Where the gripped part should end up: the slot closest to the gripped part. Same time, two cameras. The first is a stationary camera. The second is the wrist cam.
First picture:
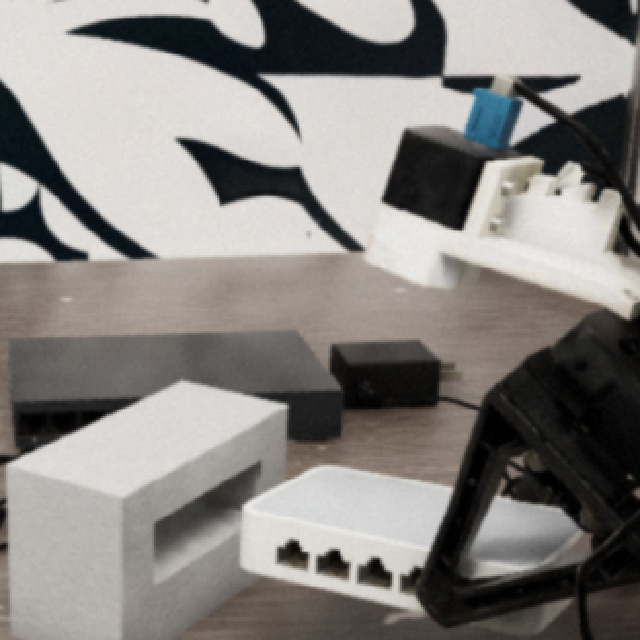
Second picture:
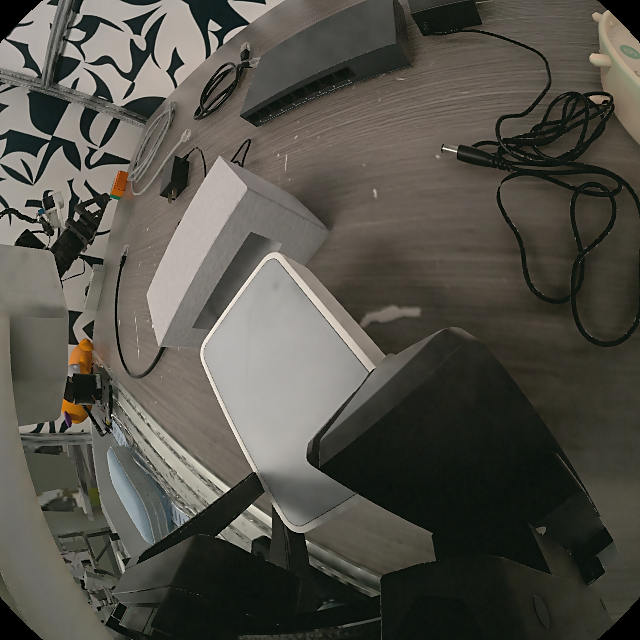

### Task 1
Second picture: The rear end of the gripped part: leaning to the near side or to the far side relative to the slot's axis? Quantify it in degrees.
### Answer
3° to the near side
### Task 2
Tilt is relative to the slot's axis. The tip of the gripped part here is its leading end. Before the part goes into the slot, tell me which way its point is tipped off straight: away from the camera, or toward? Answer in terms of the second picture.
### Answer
Away
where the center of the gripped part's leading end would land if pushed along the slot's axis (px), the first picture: (220, 497)
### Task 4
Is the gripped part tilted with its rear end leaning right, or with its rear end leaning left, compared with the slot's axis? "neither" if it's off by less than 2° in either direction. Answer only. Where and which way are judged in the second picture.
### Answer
neither
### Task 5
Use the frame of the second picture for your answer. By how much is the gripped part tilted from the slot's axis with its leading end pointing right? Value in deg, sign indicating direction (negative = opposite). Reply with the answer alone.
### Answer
-1
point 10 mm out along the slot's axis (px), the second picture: (240, 299)
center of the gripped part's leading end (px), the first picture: (278, 513)
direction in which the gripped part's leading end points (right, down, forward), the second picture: [-0.53, -0.67, 0.52]
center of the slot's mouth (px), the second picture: (234, 287)
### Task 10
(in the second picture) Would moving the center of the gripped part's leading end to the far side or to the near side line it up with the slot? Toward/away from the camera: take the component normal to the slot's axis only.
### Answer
far side
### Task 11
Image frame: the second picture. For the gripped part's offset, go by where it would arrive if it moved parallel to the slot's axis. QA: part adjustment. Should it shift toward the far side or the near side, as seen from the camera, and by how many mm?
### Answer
Far side, 9.3 mm
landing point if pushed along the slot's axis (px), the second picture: (230, 276)
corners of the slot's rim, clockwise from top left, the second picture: (250, 231), (283, 244), (223, 330), (191, 328)
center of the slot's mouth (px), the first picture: (210, 520)
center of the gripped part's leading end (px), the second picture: (246, 306)
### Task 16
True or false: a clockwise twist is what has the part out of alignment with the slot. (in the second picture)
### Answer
True
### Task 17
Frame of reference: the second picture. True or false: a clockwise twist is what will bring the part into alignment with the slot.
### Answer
False
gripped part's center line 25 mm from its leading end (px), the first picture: (344, 526)
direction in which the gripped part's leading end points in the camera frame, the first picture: [-0.84, -0.15, 0.53]
